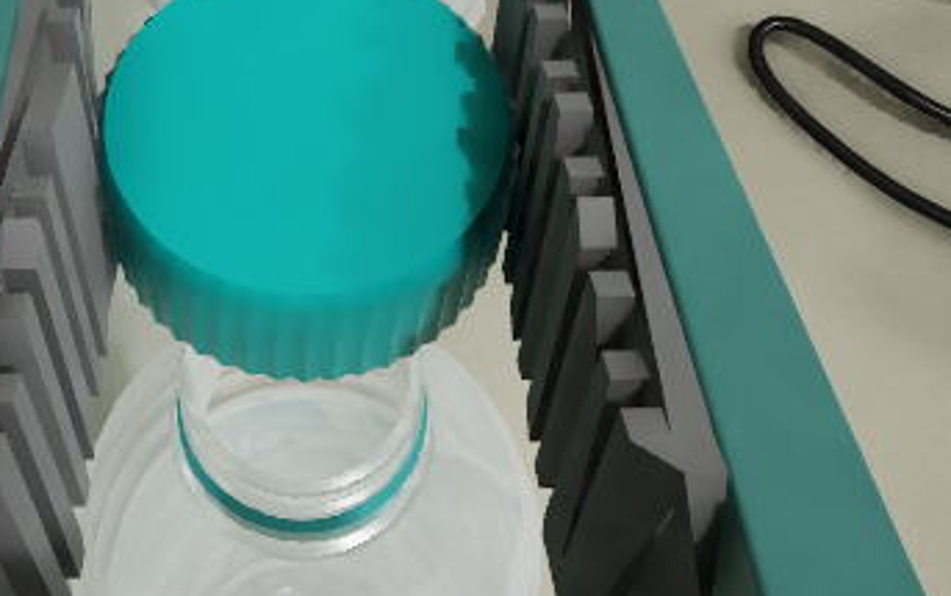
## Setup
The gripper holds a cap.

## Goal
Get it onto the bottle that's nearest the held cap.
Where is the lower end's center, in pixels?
(305, 193)

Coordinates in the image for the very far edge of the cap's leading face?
(303, 37)

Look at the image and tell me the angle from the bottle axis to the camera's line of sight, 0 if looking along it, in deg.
21

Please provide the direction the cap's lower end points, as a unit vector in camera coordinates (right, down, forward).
[0.02, 0.57, 0.82]

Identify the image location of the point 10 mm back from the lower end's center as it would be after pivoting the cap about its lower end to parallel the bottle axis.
(304, 126)

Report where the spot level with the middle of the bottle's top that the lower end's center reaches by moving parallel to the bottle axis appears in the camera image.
(306, 383)

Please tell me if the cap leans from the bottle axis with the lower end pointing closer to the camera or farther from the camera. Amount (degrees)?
1° closer

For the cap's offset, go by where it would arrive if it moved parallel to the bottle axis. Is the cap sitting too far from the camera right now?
No

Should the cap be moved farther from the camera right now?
Yes
